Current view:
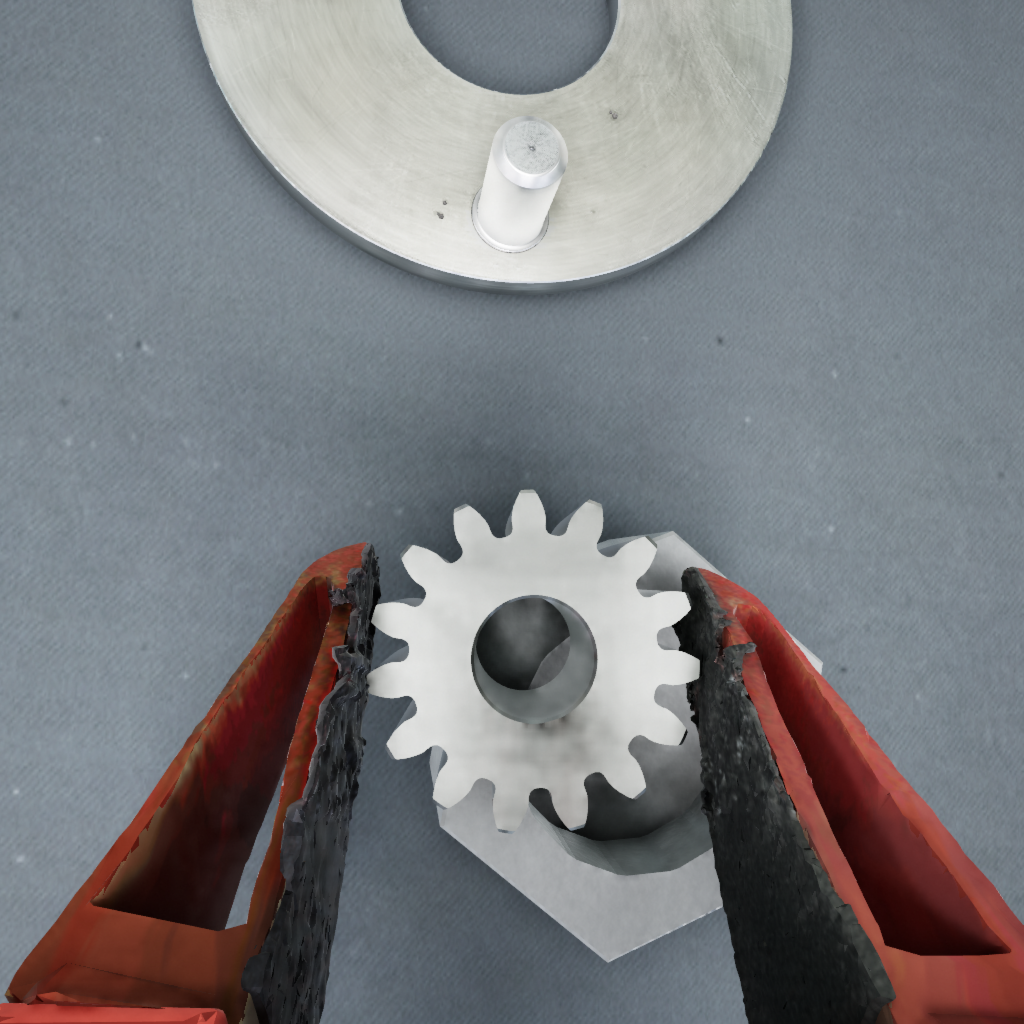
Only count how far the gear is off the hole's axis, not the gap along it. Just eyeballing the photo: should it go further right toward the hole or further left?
It should go further right.
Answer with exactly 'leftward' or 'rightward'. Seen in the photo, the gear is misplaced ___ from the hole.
leftward
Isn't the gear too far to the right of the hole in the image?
No
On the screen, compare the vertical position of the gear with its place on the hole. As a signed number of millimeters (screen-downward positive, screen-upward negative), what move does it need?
+17 mm
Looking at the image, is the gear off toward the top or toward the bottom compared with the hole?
It's off toward the top of the image.
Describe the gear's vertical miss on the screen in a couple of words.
Too far up
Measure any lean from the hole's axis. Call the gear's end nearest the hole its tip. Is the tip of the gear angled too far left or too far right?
Too far right
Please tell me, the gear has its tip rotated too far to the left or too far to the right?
Too far to the right.
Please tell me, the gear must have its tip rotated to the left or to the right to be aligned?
To the left.
